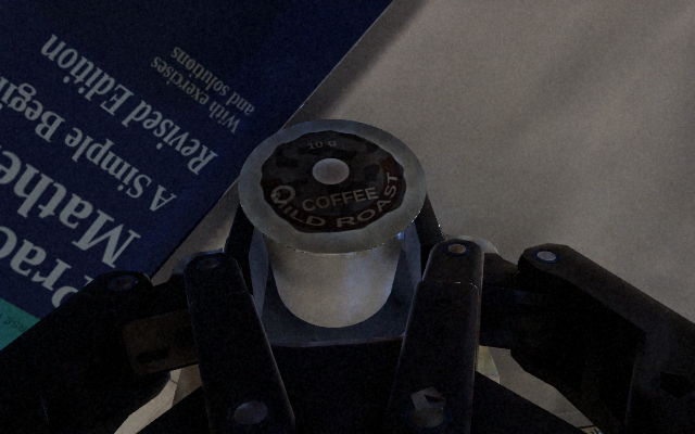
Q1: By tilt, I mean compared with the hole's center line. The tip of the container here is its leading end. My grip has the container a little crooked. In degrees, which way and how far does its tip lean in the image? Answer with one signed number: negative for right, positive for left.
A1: -4°

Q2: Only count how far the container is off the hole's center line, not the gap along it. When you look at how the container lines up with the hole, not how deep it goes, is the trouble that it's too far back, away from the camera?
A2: No

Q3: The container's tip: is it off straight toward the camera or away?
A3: Toward, by 2°.

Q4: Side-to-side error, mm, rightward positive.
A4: -6 mm

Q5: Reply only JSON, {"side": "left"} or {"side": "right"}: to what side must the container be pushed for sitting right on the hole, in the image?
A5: {"side": "right"}

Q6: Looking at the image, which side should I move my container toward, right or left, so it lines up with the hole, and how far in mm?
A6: Right, 6 mm
